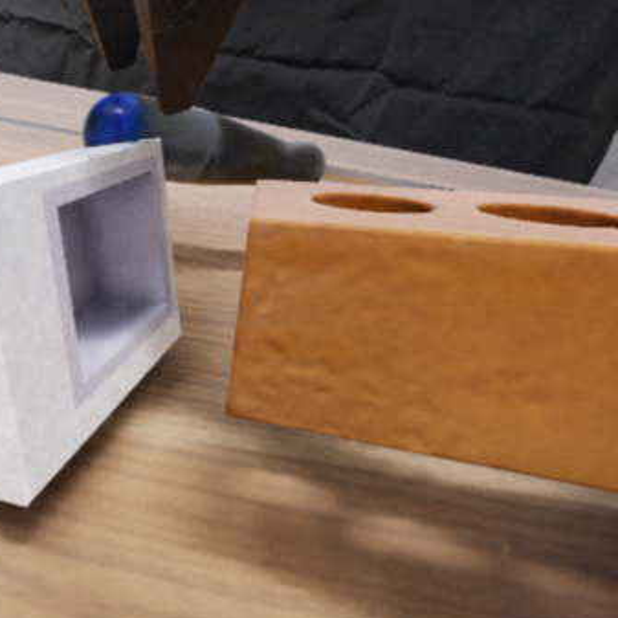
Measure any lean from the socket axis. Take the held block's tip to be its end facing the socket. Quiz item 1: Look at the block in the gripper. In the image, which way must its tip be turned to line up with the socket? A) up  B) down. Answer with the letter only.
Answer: B
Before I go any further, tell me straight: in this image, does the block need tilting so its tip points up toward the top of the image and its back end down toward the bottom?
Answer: No
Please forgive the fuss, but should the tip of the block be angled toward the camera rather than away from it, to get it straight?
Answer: No
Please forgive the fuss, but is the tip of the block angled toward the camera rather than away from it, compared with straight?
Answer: Yes
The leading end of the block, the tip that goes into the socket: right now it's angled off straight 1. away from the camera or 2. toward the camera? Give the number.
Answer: 2
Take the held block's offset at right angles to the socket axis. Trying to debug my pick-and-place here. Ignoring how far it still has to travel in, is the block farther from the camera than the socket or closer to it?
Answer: Closer
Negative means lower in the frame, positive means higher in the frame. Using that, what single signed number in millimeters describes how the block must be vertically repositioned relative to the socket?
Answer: +3.9 mm
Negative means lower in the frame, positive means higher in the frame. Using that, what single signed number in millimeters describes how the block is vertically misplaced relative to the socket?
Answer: -3.9 mm
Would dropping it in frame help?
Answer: No
